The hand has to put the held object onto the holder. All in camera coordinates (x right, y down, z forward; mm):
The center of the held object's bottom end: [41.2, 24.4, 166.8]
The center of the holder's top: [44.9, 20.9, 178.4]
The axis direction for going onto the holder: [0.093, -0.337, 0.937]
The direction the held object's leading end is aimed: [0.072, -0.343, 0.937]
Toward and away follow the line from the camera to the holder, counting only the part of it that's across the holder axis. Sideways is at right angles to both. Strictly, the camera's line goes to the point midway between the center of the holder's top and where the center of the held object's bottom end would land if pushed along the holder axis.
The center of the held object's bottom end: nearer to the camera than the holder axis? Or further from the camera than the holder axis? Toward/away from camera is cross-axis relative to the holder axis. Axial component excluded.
nearer
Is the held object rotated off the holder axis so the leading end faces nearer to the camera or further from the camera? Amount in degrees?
1 degree nearer
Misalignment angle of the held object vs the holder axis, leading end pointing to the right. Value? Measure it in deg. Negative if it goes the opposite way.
-1
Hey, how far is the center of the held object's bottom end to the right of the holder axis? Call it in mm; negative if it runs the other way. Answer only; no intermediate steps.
-2
